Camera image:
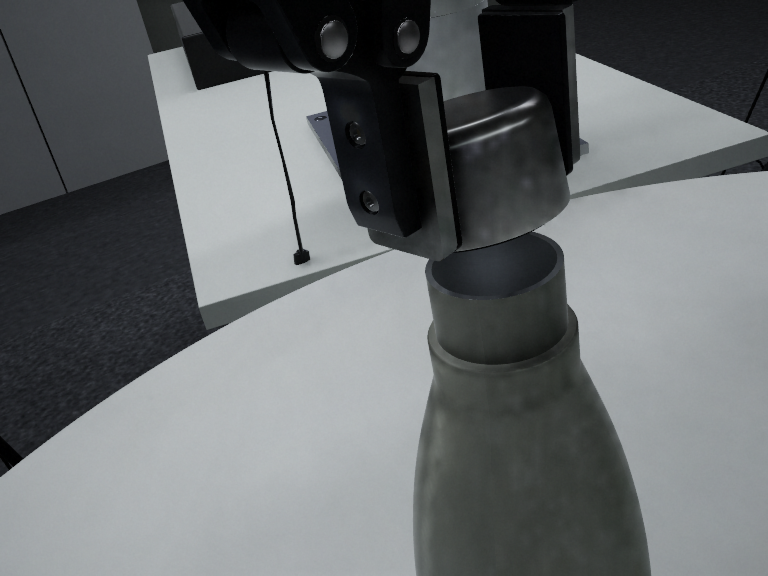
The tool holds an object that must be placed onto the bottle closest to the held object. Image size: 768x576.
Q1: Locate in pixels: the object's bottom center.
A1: (485, 221)
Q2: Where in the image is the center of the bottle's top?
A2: (493, 261)
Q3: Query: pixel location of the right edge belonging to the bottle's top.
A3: (564, 252)
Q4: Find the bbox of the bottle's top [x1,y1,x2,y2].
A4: [424, 228, 564, 299]
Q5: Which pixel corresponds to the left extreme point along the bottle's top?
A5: (424, 270)
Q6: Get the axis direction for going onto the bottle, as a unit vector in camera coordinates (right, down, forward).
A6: [0.17, 0.85, 0.50]
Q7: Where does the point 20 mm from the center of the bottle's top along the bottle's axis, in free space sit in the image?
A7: (483, 183)
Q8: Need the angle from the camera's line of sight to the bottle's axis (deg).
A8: 60°
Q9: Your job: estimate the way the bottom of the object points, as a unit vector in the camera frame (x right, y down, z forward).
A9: [0.29, 0.89, 0.36]
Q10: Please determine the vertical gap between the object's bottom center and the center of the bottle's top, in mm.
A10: 9.2 mm
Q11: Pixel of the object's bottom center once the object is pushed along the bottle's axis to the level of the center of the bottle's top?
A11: (489, 256)
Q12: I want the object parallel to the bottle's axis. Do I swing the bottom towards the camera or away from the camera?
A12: away
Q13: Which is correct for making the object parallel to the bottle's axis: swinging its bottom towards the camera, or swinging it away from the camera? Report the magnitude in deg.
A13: away, 8°
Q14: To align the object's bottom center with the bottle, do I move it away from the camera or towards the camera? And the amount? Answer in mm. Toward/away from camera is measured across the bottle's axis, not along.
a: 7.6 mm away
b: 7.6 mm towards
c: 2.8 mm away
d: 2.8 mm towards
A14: d
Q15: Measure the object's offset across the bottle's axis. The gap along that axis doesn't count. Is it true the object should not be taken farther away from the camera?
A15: Yes
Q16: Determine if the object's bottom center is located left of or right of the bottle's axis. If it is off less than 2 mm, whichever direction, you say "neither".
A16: neither
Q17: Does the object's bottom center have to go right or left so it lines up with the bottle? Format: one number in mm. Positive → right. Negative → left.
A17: 0.7
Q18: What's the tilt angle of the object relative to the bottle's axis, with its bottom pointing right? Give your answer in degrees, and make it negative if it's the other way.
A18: 7
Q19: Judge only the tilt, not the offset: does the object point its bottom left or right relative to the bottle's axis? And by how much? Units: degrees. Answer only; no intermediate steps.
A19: right, 7°
